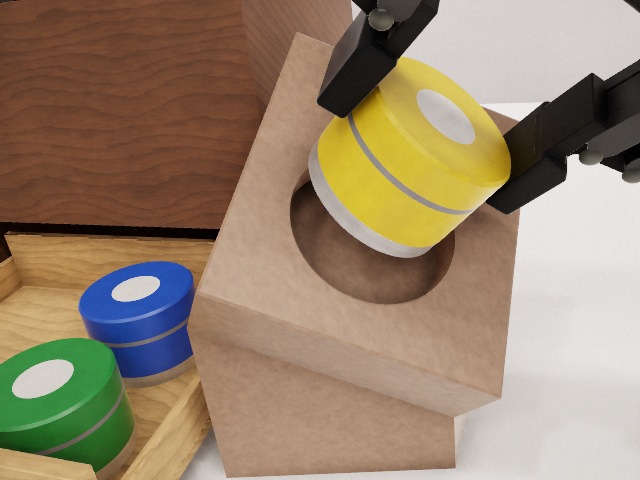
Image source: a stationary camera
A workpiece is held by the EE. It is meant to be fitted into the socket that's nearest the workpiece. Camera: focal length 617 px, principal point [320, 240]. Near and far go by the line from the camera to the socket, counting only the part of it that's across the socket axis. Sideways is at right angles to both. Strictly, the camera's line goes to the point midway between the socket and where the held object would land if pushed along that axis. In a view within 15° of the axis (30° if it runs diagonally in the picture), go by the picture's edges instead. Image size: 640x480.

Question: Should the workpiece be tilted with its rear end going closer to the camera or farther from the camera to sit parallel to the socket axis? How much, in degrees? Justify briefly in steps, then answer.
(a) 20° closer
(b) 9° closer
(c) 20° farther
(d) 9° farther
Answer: Leading end at [374, 194]
20 mm back along its center line: [425, 138]
If it were straight, that would be at [405, 148]
The difference has a component of 23.9 px farther from the camera
At about 3.45 px/mm, that's 23.9 / 3.45 = 6.9 mm
Its rear end leans asin(6.9 / 20) = 20° that way, so its leading end points closer to the camera
Answer: a

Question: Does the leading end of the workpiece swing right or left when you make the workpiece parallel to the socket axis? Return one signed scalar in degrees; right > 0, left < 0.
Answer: 7

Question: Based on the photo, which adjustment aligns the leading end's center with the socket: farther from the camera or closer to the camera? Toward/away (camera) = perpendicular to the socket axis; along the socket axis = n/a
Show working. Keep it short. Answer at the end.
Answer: Leading end at [374, 194], socket at [374, 221]
Gap along the axis ≈ 6.9 mm
Pushed straight in, it lands at [365, 207]
Its miss has a component of 6.0 px farther from the camera
Scale that way ≈ 3.27 px/mm
Offset = 6.0 / 3.27 = 1.8 mm
Answer: closer
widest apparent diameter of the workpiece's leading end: 155 px
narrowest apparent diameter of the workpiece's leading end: 85 px
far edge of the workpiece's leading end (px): [395, 161]
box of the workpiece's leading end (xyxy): [308, 136, 435, 258]
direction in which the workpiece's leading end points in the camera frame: [-0.52, 0.57, 0.63]
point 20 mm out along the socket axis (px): [405, 181]
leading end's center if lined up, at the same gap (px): [384, 208]
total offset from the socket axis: 4.5 mm
